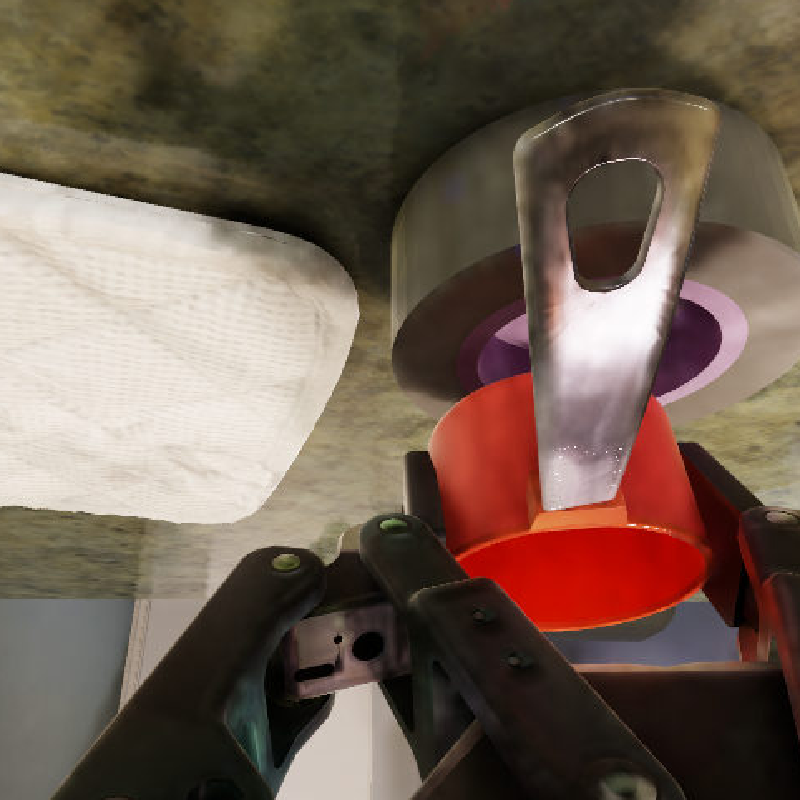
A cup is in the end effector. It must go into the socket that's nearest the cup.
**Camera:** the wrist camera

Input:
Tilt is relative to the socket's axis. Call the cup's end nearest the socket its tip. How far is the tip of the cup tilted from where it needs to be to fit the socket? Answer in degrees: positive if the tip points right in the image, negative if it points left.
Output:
-3°

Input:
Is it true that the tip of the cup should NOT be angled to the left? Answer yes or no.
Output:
yes

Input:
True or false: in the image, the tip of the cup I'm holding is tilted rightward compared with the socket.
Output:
False

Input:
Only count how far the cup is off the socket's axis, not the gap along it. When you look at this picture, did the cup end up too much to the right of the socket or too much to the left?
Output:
left

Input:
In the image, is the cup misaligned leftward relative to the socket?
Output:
Yes

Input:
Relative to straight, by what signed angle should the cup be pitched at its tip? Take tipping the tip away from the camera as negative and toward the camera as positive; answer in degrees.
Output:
+8°

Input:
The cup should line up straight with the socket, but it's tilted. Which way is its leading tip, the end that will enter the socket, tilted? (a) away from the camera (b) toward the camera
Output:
a
